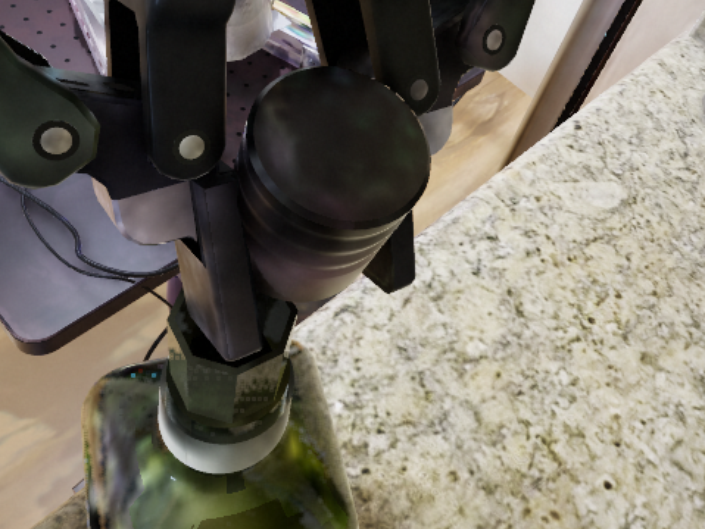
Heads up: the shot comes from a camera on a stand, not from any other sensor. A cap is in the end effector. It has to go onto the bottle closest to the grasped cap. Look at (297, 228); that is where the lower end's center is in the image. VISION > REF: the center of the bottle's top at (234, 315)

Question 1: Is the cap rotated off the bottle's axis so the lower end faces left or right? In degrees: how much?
7° left

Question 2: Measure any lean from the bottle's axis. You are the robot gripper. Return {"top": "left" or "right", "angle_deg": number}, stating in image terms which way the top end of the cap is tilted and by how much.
{"top": "right", "angle_deg": 7}

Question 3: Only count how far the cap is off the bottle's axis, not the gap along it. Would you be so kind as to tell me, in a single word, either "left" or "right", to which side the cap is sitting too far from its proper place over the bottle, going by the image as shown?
right

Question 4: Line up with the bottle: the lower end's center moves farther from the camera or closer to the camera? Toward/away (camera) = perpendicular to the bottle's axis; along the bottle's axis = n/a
Closer

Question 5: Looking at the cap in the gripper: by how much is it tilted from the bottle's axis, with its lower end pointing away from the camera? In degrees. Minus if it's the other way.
+9

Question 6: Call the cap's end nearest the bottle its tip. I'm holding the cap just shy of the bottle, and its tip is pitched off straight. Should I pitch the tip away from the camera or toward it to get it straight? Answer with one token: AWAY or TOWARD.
TOWARD
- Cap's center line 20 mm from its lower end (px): (321, 181)
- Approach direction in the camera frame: [-0.22, 0.63, 0.75]
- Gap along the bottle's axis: 14.8 mm
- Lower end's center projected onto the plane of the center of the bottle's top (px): (289, 267)
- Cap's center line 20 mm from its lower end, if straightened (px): (309, 164)
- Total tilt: 12°
